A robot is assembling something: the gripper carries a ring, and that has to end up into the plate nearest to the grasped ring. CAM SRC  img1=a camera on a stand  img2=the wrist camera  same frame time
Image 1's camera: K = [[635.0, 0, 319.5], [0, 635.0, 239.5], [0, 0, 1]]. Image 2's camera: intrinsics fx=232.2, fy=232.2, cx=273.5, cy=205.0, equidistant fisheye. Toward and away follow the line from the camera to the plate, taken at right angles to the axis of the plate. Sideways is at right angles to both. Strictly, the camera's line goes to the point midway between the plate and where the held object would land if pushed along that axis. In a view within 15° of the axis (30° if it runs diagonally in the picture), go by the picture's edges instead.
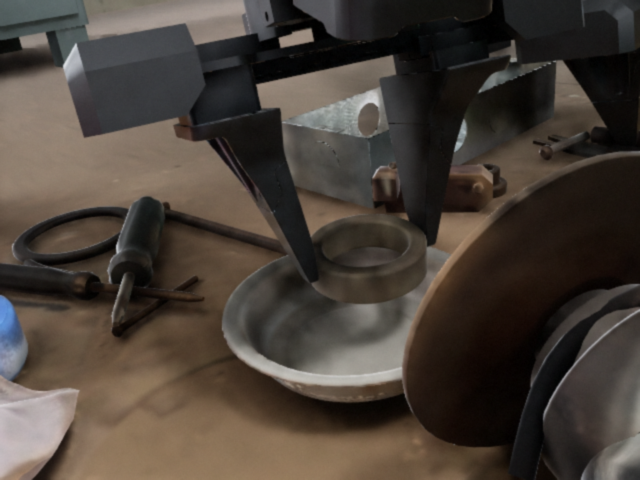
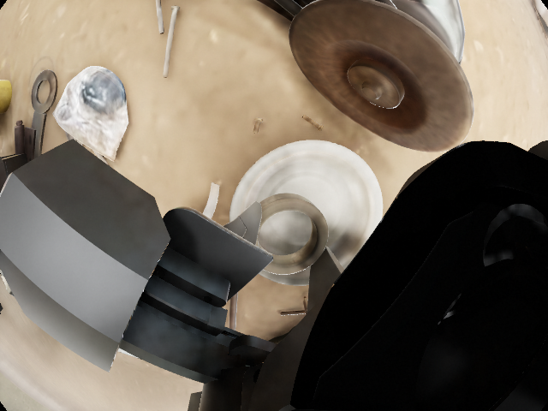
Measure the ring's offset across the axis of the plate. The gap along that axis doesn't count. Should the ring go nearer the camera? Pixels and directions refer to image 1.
Yes
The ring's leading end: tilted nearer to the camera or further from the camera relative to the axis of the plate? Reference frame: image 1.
further
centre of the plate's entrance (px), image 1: (353, 298)
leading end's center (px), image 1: (367, 270)
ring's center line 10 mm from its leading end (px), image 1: (365, 249)
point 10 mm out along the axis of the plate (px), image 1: (351, 276)
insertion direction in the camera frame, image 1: [0.11, 0.89, 0.44]
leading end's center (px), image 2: (284, 230)
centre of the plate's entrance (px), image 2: (311, 223)
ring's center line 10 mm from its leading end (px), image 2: (287, 237)
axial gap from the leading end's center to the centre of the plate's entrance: 2.6 mm
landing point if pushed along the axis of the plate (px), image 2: (283, 228)
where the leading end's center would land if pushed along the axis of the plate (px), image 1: (368, 275)
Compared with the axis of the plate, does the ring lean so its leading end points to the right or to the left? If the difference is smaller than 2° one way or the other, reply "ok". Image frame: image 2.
left
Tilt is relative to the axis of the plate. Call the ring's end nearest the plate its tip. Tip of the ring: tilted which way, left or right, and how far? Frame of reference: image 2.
4° to the left
